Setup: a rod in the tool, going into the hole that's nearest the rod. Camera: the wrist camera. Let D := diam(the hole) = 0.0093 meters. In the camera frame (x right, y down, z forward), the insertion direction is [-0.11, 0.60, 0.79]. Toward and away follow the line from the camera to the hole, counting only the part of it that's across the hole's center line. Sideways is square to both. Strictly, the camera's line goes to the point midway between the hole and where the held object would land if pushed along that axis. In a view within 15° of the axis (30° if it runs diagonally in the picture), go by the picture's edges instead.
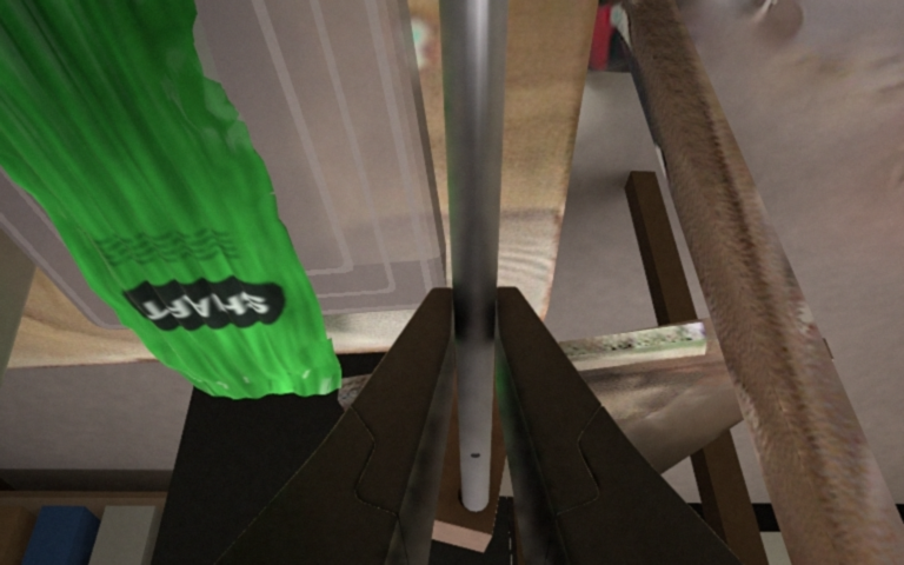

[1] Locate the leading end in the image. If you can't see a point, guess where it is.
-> [475, 499]
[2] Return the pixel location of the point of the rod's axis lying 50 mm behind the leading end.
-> [475, 423]
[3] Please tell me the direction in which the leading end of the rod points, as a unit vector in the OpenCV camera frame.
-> [0.03, 0.61, 0.79]
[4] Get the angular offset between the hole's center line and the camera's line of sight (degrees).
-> 21°
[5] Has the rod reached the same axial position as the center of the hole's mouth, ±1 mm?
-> No
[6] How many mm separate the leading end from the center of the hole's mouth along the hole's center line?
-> 8.4 mm
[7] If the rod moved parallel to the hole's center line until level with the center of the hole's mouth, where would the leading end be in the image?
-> [471, 508]
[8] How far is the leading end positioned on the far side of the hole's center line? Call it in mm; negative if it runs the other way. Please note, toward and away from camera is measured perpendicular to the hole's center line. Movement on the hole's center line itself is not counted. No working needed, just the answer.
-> -4.0
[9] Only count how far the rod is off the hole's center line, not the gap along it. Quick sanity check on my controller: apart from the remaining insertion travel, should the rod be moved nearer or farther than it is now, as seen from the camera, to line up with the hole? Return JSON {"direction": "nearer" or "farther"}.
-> {"direction": "farther"}
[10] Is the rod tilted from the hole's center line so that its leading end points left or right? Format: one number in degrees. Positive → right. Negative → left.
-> 8
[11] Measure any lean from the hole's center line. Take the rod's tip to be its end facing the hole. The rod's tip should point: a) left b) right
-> a
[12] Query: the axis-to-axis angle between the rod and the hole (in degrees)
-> 8°
